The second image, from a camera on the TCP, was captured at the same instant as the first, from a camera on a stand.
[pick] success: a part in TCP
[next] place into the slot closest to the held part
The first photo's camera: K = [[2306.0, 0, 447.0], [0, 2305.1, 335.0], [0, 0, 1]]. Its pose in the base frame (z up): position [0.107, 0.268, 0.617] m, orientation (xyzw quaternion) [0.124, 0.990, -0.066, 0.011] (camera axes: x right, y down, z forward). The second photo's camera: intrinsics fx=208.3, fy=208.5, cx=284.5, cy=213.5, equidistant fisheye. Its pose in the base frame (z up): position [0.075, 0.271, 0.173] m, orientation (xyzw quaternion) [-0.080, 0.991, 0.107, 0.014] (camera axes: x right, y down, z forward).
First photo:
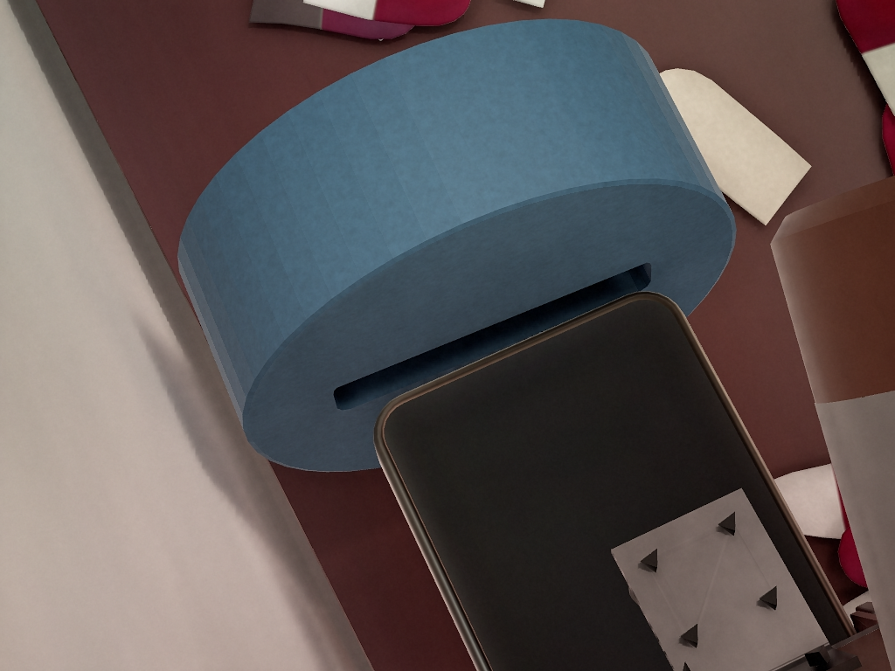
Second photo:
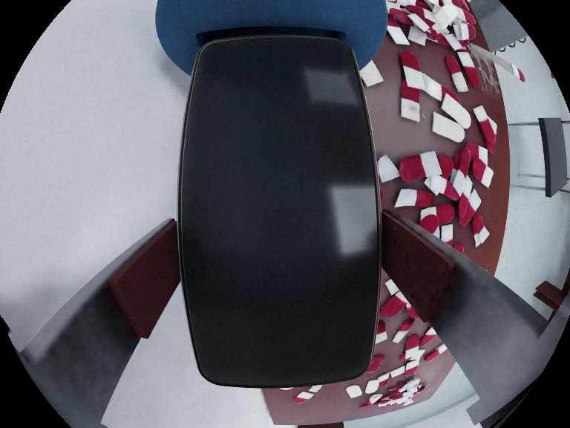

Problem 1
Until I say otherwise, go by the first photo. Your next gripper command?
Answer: Move the part 2.8 mm to the left. Then slide it straight in.
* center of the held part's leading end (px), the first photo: [513, 351]
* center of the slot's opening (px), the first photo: [494, 337]
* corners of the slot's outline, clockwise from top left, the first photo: [331, 389], [651, 260], [650, 287], [338, 413]
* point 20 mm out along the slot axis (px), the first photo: [527, 408]
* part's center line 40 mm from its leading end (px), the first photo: [586, 495]
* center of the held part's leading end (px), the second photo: [275, 41]
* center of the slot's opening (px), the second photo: [270, 36]
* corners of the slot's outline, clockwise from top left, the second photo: [194, 33], [347, 32], [340, 50], [201, 51]
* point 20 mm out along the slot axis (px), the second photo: [268, 59]
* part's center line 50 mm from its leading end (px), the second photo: [276, 116]
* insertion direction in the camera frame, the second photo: [0.00, -1.00, 0.06]
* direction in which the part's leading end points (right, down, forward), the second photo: [-0.03, -1.00, 0.04]
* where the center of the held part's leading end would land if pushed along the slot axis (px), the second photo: [275, 35]
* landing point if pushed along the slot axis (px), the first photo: [504, 332]

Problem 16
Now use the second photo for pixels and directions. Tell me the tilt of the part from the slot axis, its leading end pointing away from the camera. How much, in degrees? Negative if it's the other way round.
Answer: -1

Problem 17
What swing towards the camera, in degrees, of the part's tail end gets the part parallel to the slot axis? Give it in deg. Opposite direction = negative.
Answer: 1

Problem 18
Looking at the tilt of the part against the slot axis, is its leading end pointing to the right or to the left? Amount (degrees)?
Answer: left, 2°

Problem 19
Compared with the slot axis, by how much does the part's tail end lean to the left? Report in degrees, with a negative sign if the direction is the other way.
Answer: -2

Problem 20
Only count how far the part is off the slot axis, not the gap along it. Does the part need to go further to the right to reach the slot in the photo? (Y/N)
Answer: N

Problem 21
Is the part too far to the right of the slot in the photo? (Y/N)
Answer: Y
